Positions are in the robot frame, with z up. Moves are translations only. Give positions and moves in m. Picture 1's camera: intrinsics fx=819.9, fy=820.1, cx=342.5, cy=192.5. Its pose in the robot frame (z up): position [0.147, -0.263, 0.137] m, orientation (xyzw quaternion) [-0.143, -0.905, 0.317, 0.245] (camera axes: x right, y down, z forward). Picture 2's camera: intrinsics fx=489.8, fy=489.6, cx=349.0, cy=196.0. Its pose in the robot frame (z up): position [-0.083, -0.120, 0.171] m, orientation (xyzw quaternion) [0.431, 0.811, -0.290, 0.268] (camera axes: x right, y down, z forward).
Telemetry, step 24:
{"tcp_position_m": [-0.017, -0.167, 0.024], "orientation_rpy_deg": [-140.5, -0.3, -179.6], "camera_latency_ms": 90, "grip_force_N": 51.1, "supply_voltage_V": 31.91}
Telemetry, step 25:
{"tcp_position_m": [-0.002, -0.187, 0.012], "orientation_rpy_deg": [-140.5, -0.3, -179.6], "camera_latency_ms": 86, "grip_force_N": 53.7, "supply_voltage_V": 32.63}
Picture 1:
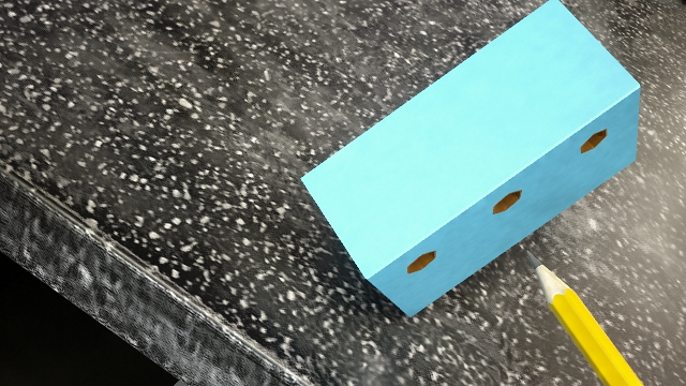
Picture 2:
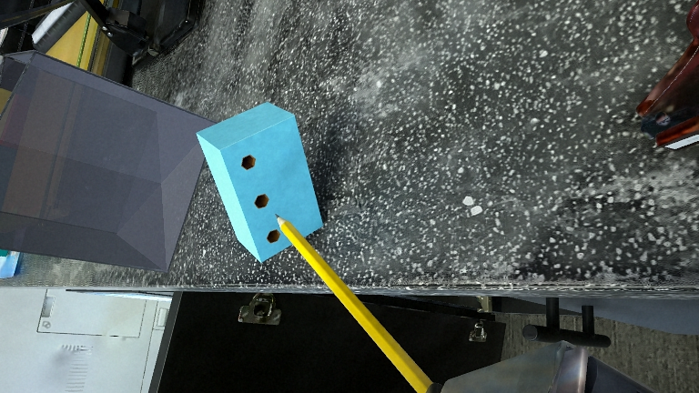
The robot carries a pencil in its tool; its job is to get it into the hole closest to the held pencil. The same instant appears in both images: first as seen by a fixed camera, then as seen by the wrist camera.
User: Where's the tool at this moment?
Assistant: [-0.002, -0.187, 0.012]
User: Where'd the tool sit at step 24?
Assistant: [-0.017, -0.167, 0.024]
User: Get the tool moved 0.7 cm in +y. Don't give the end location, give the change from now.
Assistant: [0.000, 0.007, 0.000]
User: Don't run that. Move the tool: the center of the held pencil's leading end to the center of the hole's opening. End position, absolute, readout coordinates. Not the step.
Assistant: [-0.003, -0.200, 0.015]
